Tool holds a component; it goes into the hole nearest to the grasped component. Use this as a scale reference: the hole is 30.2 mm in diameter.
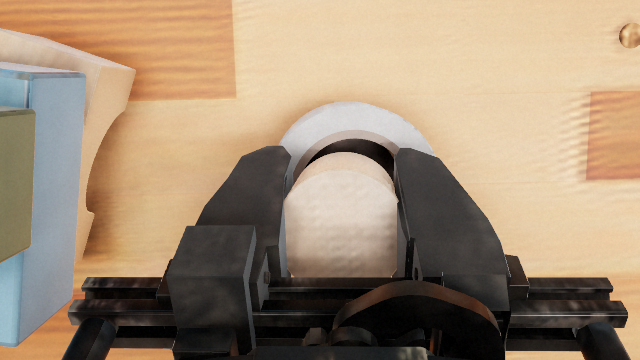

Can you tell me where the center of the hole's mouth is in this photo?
(354, 194)
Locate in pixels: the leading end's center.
(344, 204)
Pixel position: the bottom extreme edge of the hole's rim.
(353, 249)
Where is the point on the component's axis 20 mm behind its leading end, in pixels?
(341, 221)
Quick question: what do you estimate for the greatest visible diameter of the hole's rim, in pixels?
112 px
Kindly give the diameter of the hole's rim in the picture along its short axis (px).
109 px
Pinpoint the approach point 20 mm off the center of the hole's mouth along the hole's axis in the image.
(361, 211)
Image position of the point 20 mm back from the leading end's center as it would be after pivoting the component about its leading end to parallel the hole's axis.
(349, 222)
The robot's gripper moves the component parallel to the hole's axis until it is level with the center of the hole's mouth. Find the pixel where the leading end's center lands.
(344, 203)
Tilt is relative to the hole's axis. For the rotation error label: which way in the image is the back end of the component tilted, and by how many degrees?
Left, 5.2°
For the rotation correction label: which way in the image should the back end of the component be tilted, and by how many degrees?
Right, 5.2°
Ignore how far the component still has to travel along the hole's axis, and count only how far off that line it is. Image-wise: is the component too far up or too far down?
Too far down
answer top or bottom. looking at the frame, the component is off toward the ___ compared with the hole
bottom
